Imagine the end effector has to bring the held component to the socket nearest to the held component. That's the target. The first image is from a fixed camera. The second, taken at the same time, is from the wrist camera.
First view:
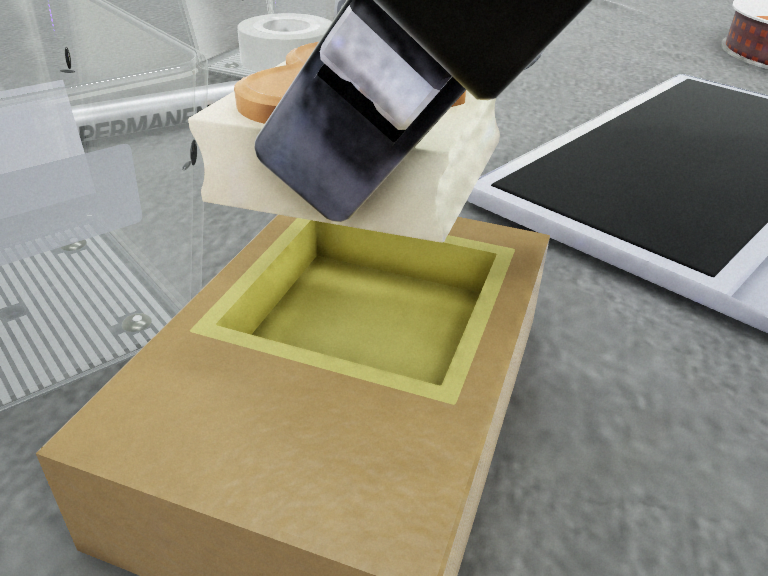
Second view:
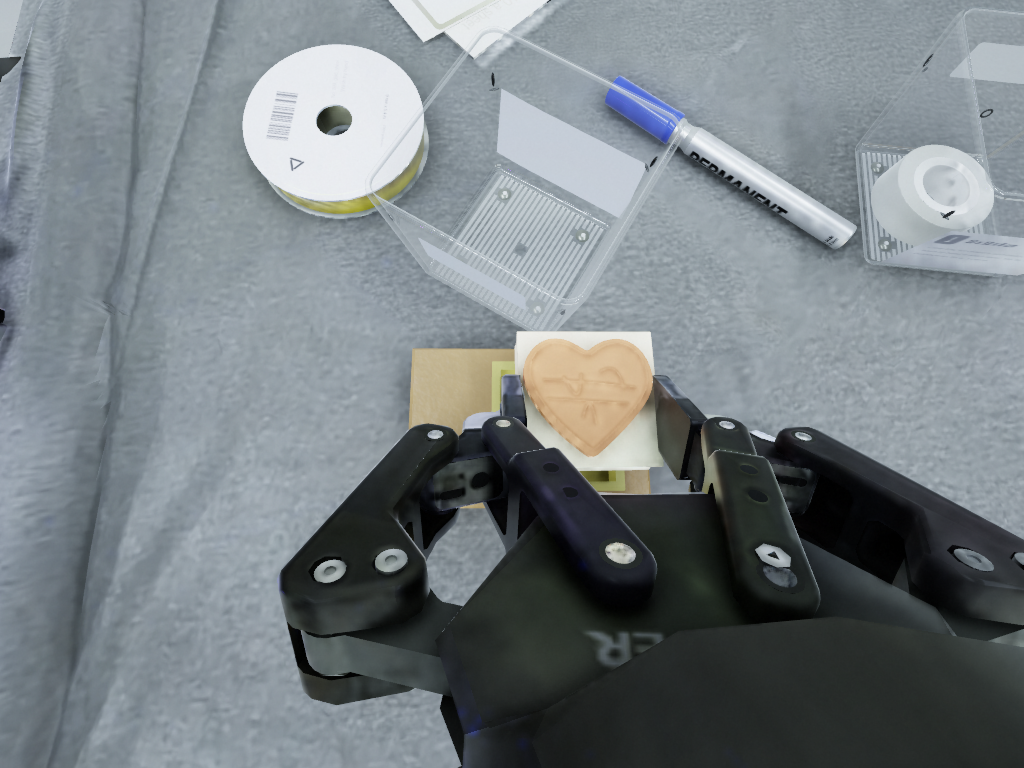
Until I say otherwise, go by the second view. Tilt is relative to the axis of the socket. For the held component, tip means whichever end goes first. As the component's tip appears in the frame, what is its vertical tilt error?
Tip tilted down
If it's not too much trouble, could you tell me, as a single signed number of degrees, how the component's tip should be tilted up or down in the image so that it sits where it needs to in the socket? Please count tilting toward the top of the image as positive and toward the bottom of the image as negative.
+2.1°
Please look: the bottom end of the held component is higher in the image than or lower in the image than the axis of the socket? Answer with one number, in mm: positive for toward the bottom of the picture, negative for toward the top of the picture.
-3.5
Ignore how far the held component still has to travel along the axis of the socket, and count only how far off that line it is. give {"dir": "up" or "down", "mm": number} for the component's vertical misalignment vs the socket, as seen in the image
{"dir": "up", "mm": 3.5}
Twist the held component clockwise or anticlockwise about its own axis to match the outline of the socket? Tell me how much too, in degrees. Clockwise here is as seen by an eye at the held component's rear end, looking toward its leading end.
0.6 deg clockwise
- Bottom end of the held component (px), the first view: (363, 169)
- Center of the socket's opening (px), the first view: (367, 286)
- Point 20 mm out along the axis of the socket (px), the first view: (368, 213)
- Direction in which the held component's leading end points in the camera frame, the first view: [0.00, 0.83, 0.56]
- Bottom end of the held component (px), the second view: (579, 406)
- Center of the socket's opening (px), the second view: (556, 424)
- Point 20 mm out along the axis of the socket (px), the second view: (562, 417)
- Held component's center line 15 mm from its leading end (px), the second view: (586, 398)
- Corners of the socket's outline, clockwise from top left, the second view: (500, 369), (610, 370), (616, 481), (500, 481)
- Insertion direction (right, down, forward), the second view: [-0.03, 0.22, 0.98]
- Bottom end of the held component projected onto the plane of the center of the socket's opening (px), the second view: (568, 416)
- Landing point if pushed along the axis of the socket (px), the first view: (362, 270)
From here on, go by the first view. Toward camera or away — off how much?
6.6 mm away from the camera.
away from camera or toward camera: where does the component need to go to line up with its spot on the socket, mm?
toward camera, 6.6 mm
